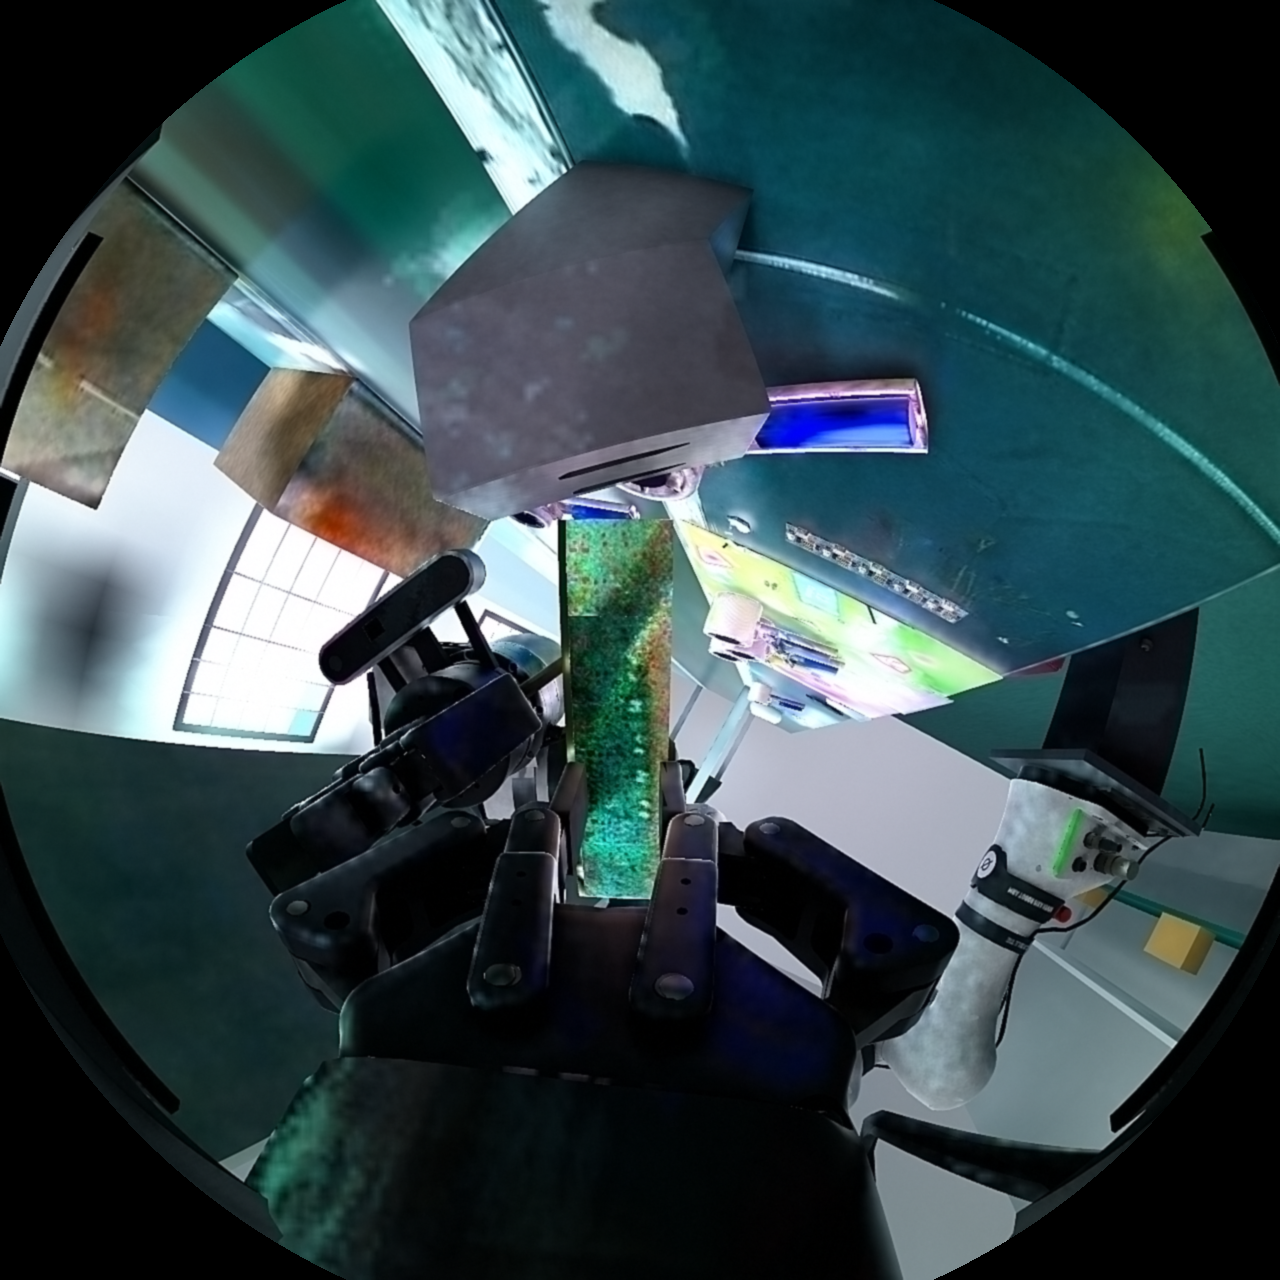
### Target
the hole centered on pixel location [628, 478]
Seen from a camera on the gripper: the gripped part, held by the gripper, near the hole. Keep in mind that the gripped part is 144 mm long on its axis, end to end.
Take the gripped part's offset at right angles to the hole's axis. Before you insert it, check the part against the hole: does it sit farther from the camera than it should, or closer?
Closer
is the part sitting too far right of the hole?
no
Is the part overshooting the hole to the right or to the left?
left
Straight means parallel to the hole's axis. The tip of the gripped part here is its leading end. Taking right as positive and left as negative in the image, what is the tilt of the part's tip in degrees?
14.0°
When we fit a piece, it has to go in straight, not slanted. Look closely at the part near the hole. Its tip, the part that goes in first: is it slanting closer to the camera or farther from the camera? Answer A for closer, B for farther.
A
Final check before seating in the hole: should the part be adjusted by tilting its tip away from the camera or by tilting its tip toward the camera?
It should be adjusted by tilting its tip 10.9° away from the camera.
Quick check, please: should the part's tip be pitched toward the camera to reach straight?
No
